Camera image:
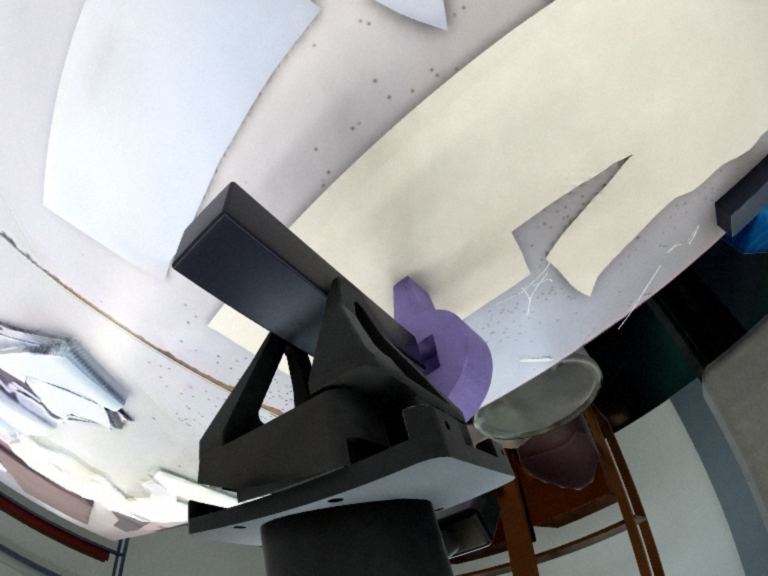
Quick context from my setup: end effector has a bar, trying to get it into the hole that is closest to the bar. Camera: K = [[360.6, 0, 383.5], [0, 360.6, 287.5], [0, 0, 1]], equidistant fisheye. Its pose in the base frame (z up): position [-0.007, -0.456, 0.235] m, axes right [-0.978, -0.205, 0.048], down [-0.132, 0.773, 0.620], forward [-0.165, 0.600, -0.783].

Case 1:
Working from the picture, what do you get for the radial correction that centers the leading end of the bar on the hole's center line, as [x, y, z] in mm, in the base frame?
[-4.3, -6.1, -0.8]
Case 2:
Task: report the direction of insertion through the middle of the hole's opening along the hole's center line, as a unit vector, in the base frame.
[-0.82, 0.58, 0.00]
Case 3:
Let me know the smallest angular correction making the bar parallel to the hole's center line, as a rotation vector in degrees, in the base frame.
[6, 8, 8]
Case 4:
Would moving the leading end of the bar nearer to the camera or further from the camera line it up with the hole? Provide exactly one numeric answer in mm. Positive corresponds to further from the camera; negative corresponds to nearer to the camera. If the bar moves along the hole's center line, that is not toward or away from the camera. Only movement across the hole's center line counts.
-4
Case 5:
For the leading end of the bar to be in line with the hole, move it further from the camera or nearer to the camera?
Nearer
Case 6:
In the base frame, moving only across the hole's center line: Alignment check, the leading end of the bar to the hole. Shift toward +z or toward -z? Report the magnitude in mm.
1 mm -z
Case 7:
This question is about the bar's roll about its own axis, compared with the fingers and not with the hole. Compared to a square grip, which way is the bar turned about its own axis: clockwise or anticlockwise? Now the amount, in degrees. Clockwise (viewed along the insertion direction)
0°
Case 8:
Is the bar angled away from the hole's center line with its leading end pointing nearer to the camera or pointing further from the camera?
Further
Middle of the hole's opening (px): [414, 363]
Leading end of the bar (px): [398, 365]
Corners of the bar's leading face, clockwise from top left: [372, 361], [415, 336], [427, 370], [380, 395]
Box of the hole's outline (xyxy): [391, 333, 440, 394]
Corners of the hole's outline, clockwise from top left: [391, 361], [432, 333], [440, 366], [394, 394]
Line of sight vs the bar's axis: 40°
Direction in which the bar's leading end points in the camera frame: [0.56, 0.51, 0.65]
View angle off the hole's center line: 50°
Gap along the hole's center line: 7 mm
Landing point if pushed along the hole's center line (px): [405, 370]
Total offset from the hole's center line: 7 mm
